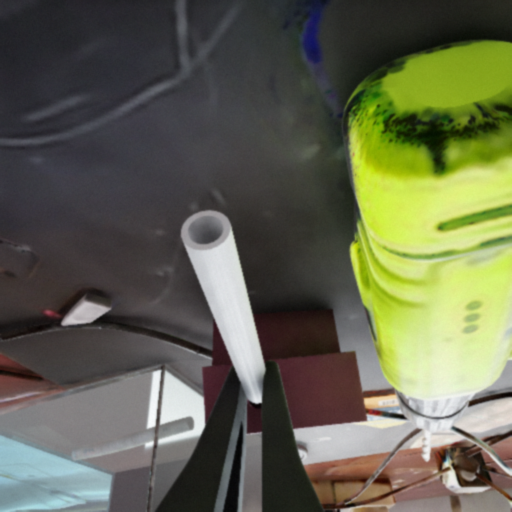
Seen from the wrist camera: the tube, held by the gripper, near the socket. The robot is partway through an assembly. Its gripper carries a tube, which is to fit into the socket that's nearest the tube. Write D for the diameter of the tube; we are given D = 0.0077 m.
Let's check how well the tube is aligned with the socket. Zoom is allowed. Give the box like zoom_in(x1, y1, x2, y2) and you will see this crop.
zoom_in(220, 320, 320, 420)
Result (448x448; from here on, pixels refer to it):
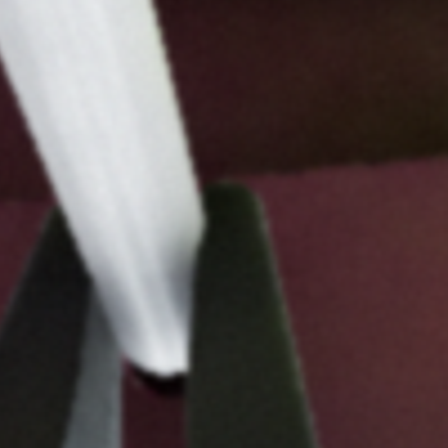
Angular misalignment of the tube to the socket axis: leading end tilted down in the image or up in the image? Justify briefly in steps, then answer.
Leading end at (168, 315)
30 mm back along its center line: (113, 145)
If it were straight, that would be at (157, 287)
The difference has a component of 143.4 px up in the image
At about 19.01 px/mm, that's 143.4 / 19.01 = 7.5 mm
Its rear end leans asin(7.5 / 30) = 14° that way, so its leading end points down in the image
=> Down
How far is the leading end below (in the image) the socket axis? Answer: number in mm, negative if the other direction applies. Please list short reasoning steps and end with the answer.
Leading end at (168, 315), socket at (173, 337)
Gap along the axis ≈ 26.0 mm
Pushed straight in, it lands at (175, 331)
Its miss has a component of 6.3 px up in the image
Scale that way ≈ 13.04 px/mm
Offset = 6.3 / 13.04 = 0.5 mm
=> -0.5
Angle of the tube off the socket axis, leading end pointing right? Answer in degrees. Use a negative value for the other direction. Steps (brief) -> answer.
Leading end at (168, 315)
30 mm back along its center line: (113, 145)
If it were straight, that would be at (157, 287)
The difference has a component of 44.7 px left
At about 18.47 px/mm, that's 44.7 / 18.47 = 2.4 mm
Its rear end leans asin(2.4 / 30) = 5° that way, so its leading end points right
=> 5
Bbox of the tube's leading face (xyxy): [111, 258, 225, 373]
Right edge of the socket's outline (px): (229, 337)
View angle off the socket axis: 2°
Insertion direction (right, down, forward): [0.02, 0.35, 0.94]
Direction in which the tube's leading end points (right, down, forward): [0.10, 0.57, 0.82]
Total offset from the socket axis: 0.5 mm
